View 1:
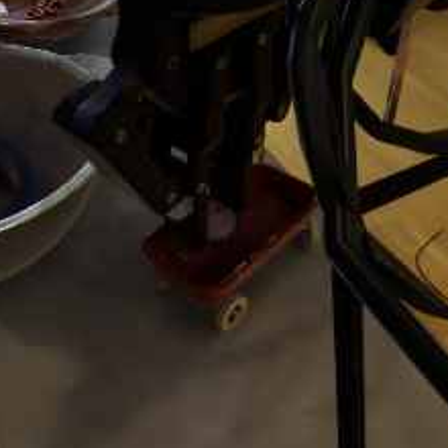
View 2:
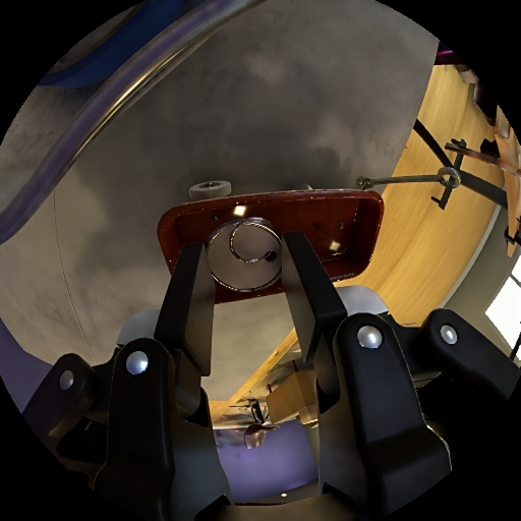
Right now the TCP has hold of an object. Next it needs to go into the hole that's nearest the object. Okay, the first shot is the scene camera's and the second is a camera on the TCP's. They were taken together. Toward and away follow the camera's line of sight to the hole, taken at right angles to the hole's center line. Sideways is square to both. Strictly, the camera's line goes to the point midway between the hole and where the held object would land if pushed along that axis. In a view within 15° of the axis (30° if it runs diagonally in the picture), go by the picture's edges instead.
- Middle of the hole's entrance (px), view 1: (237, 218)
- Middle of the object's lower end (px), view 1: (208, 220)
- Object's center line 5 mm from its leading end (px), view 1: (207, 213)
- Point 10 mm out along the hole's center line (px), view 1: (239, 203)
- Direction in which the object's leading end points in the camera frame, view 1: [-0.05, 0.83, 0.56]
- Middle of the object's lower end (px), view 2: (247, 255)
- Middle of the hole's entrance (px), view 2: (287, 251)
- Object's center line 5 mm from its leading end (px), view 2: (248, 263)
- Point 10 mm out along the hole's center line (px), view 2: (295, 265)
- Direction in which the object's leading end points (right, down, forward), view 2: [-0.10, -0.57, 0.82]
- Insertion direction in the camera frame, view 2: [-0.20, -0.56, 0.80]
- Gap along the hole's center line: 6.4 mm
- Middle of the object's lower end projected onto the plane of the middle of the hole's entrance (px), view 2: (244, 246)
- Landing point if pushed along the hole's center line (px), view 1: (207, 230)

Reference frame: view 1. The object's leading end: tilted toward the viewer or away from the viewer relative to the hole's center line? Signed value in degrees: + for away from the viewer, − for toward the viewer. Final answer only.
4

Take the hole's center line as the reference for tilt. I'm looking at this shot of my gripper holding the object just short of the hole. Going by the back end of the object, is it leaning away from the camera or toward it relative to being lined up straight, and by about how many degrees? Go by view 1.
Toward the camera, 4°

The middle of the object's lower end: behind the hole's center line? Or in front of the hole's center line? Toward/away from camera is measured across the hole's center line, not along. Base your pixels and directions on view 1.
In front

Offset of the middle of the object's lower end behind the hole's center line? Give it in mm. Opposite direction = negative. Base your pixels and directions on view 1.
-11.0

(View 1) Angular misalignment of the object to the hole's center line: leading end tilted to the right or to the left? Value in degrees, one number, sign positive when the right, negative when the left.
4

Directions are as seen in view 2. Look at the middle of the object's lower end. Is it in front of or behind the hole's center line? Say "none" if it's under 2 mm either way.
In front

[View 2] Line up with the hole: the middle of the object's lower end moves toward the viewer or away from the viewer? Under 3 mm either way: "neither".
Away
